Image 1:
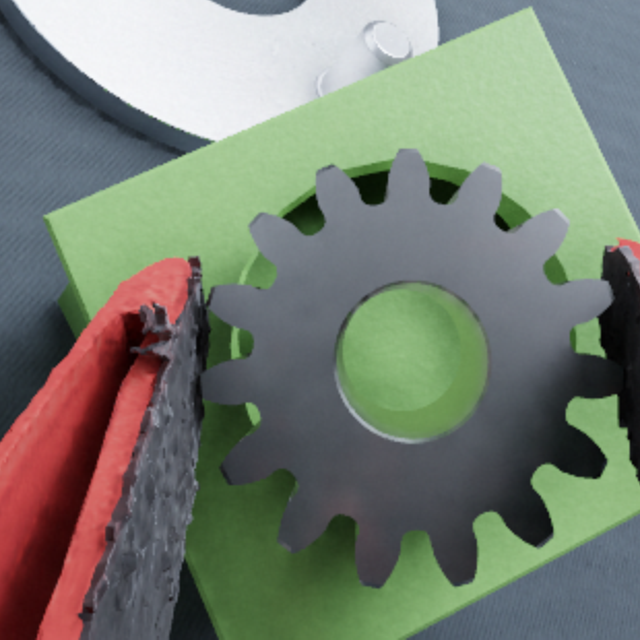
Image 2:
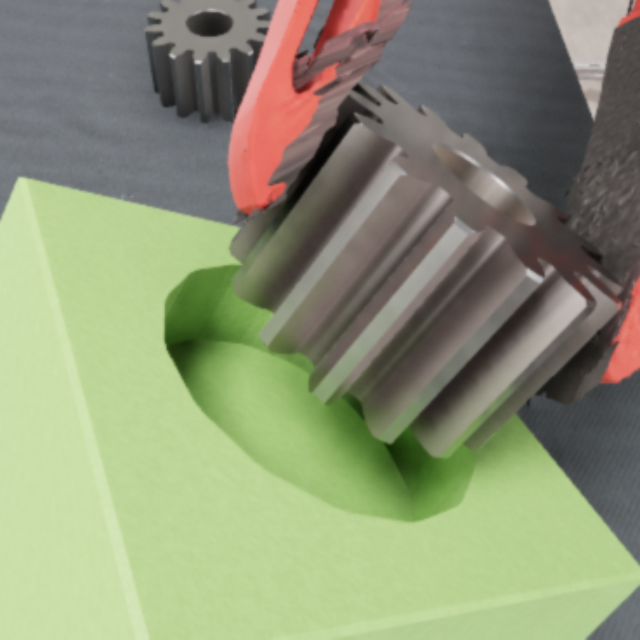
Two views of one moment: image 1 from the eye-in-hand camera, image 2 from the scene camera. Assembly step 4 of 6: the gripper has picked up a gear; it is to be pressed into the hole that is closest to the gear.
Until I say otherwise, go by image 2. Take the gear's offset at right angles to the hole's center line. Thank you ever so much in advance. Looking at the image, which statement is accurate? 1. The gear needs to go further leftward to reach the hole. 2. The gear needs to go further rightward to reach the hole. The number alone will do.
1
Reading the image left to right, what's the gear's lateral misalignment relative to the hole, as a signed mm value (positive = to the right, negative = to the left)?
+0.8 mm
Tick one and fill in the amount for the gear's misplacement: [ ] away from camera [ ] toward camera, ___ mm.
Away from camera, 2.3 mm
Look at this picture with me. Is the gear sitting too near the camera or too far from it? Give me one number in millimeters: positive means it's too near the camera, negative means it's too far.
-2.3 mm
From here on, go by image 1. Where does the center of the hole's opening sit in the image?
(406,331)
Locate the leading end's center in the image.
(401,349)
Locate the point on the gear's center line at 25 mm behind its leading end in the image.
(412,359)
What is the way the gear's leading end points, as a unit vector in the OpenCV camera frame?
[-0.02, 0.19, 0.98]
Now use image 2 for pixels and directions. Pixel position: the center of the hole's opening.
(325,373)
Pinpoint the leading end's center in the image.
(363,327)
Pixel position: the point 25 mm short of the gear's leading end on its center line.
(481,186)
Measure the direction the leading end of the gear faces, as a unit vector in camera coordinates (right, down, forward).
[-0.56, 0.74, 0.37]
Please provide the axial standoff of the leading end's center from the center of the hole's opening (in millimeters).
7.7 mm
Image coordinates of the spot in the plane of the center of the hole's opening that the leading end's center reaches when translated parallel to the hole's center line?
(334,369)
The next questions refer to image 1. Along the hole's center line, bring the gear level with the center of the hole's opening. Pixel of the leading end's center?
(394,344)
